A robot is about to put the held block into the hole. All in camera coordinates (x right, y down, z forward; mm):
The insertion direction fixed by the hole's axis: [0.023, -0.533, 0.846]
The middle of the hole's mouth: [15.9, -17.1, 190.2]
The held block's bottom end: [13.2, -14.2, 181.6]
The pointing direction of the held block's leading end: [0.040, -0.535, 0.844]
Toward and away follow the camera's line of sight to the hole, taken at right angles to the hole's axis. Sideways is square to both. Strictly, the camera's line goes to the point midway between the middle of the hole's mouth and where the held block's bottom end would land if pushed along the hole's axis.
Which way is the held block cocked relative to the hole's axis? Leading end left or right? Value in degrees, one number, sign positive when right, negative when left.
+1.0
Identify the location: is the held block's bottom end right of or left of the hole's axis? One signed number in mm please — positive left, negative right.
+2.3
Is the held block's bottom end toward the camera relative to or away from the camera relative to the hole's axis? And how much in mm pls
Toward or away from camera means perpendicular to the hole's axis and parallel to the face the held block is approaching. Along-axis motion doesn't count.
2.4 mm toward
